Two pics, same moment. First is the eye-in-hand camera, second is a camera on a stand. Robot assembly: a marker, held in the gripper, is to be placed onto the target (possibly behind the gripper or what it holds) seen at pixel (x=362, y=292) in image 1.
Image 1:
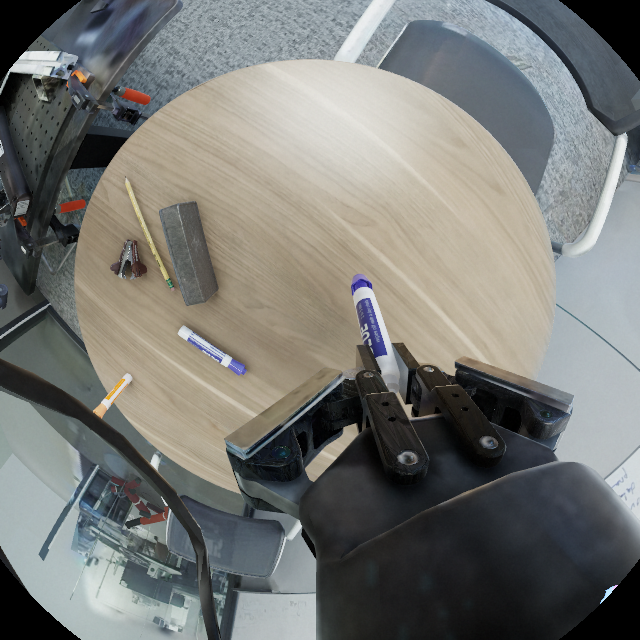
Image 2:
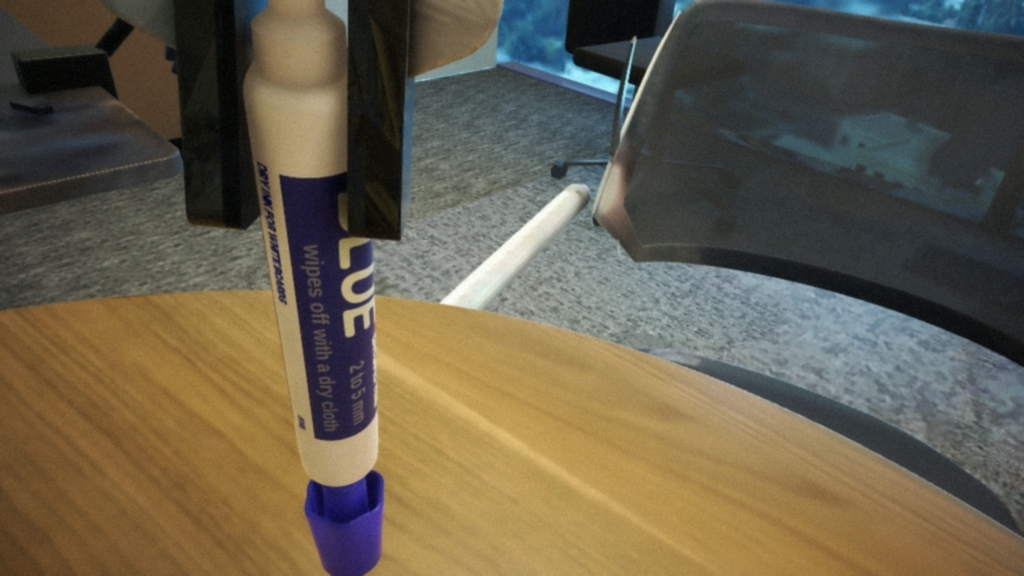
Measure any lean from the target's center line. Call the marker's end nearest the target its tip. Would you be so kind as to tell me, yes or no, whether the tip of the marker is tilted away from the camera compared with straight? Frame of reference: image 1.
No
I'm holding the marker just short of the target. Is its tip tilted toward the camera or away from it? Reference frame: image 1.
Toward the camera.
